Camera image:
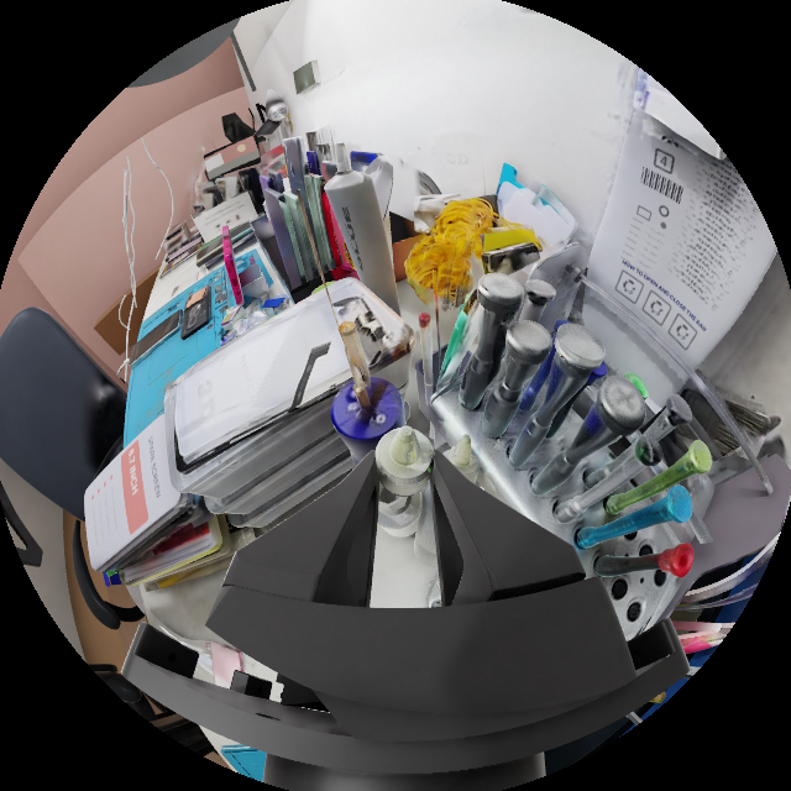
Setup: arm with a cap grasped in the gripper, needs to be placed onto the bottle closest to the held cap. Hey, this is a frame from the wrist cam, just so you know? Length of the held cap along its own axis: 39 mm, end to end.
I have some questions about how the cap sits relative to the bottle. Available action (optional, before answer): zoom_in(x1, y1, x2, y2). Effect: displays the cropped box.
zoom_in(340, 390, 470, 520)
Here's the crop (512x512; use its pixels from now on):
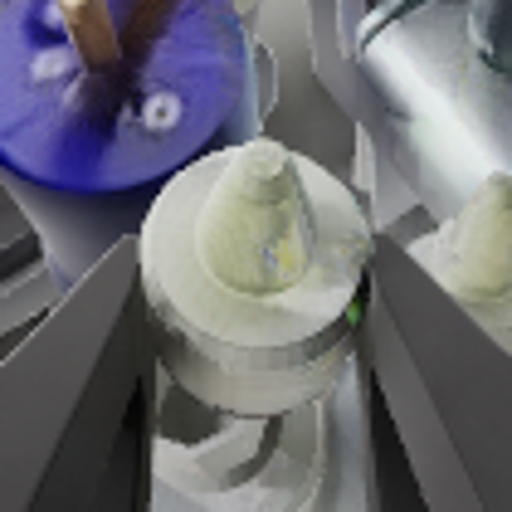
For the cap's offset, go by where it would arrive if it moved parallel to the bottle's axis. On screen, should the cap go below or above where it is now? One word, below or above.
below
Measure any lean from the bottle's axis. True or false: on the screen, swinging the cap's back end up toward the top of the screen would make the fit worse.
True
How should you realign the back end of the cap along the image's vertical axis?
Tilt it down
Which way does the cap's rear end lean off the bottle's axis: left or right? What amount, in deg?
right, 6°
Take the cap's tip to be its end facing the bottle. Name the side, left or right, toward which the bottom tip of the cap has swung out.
left
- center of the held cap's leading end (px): [251, 321]
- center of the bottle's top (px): [187, 391]
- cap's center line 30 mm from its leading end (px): [253, 203]
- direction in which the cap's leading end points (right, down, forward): [0.02, 0.58, 0.81]
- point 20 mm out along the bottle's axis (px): [161, 352]
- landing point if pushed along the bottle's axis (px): [270, 375]
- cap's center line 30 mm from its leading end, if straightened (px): [217, 222]
